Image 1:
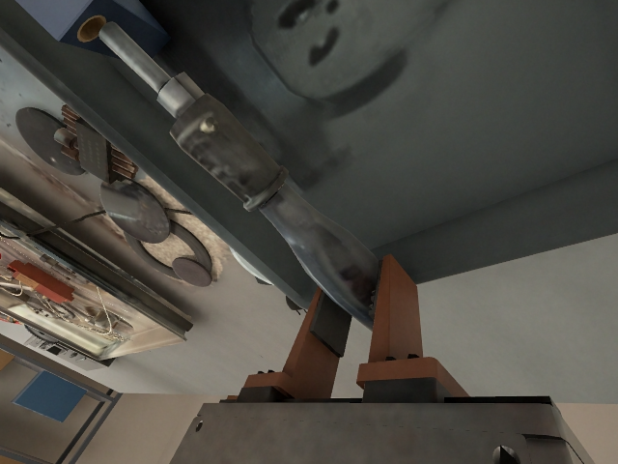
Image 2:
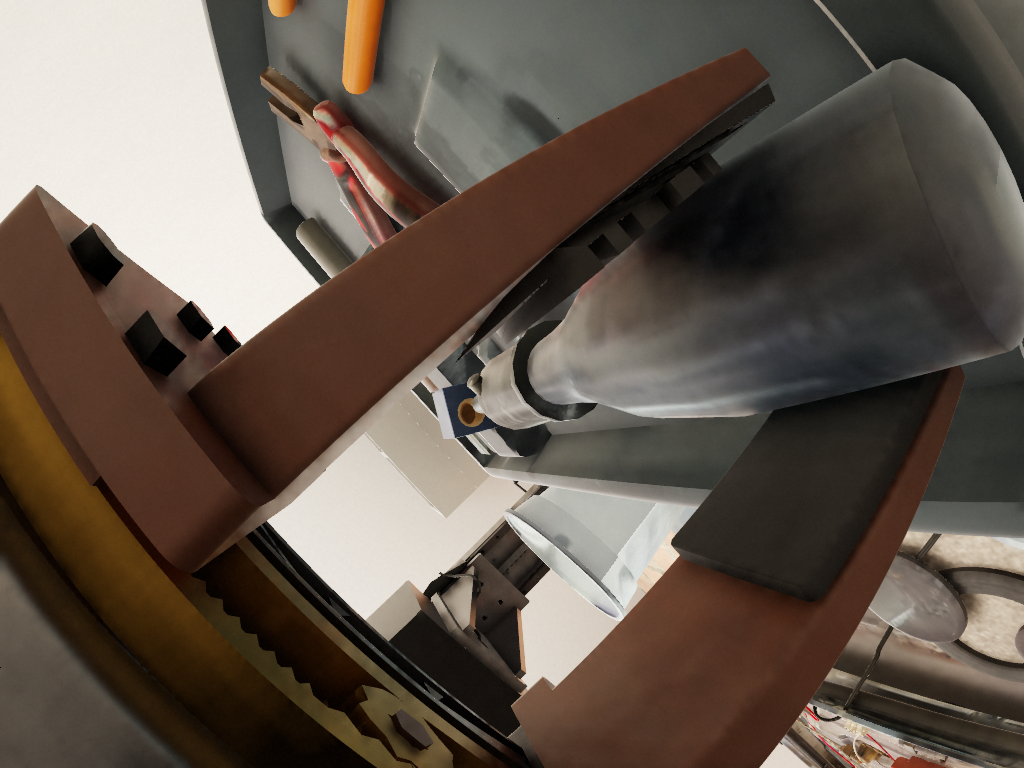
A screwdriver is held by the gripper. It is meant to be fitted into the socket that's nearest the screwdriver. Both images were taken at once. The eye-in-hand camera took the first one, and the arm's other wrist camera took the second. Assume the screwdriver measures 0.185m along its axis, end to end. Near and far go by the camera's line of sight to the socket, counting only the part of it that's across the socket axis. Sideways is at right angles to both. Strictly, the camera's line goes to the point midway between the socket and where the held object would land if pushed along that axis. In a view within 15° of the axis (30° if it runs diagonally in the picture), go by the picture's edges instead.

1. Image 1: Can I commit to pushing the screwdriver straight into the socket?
No. Move the screwdriver 3.3 mm left and 3.9 mm closer to the camera. Then slide it straight in.
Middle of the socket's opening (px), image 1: (92, 28)
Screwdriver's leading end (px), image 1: (106, 29)
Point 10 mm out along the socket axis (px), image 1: (119, 57)
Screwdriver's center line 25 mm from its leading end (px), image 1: (167, 91)
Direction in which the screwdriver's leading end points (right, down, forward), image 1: [-0.64, -0.66, -0.40]
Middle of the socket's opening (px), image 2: (471, 412)
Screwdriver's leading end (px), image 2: (481, 403)
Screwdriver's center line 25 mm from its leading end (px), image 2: (499, 397)
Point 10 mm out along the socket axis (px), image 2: (477, 411)
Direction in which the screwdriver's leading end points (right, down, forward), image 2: [-0.31, 0.13, 0.94]
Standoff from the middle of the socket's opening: 0.7 mm
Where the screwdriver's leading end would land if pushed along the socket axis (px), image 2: (480, 404)
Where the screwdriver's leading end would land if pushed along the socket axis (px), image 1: (104, 27)
